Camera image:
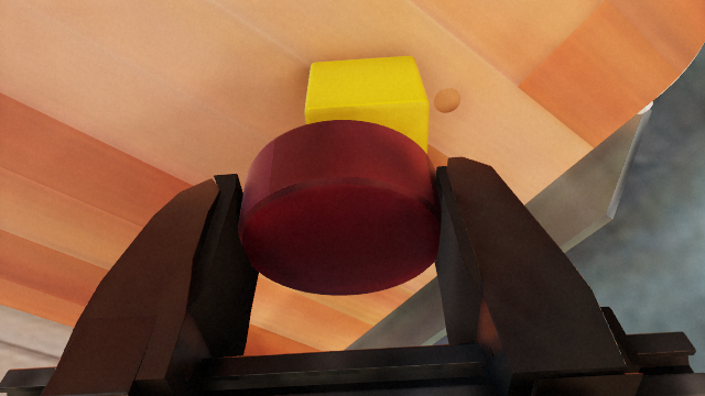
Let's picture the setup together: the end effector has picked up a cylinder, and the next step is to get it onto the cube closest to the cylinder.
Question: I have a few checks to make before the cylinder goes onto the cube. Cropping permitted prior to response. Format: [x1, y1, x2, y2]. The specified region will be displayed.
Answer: [140, 0, 500, 360]
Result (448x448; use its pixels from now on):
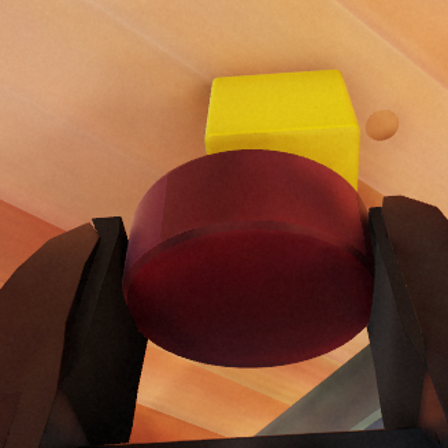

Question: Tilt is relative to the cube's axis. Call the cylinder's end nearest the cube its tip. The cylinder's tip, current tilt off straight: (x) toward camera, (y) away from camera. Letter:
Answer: x

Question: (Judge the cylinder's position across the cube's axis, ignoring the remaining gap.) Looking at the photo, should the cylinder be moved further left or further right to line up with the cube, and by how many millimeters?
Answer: Further right, 6.8 mm

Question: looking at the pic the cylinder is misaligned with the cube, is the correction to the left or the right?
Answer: to the right

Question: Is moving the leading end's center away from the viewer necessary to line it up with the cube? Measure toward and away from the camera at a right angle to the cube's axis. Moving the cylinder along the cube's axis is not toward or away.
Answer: Yes
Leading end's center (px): (251, 233)
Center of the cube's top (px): (285, 196)
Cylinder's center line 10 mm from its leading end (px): (252, 278)
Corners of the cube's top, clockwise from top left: (204, 136), (361, 126), (355, 246), (221, 254)
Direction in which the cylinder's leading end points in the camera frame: [-0.03, -0.77, 0.63]
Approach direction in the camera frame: [-0.02, -0.63, 0.78]
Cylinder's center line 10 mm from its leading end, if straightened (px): (251, 270)
